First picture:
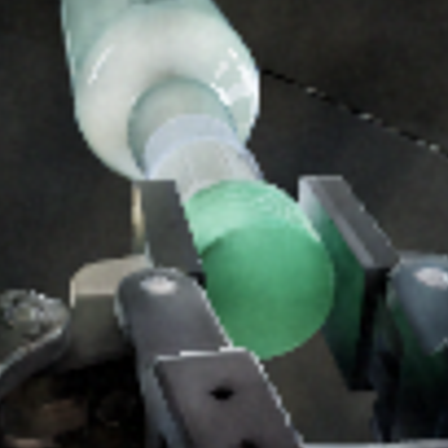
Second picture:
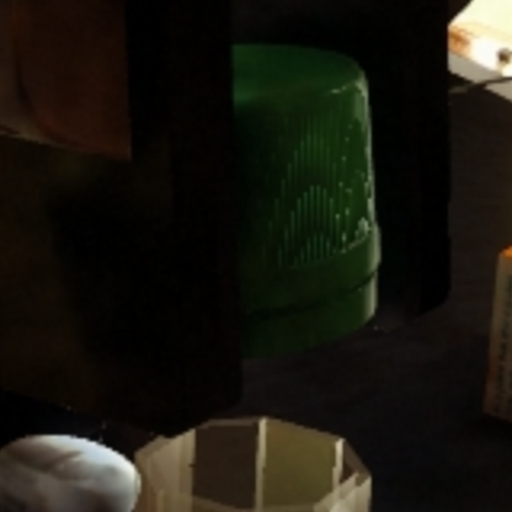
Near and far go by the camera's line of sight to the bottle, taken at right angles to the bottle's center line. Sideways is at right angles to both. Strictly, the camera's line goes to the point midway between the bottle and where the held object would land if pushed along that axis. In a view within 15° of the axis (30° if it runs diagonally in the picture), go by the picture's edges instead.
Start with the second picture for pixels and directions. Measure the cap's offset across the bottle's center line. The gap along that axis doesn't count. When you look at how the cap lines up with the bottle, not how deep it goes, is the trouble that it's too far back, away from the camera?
Yes

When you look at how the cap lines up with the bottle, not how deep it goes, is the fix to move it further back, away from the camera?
No

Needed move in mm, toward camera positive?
2.5 mm

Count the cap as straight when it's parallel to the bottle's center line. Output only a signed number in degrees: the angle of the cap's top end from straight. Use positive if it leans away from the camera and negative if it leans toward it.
3

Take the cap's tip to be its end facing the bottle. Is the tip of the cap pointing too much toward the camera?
Yes

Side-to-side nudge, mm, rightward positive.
2.4 mm

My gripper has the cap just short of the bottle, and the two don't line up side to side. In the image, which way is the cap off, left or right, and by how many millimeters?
Left, 2.4 mm

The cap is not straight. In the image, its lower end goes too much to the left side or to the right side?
right

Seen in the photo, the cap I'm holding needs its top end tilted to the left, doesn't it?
No
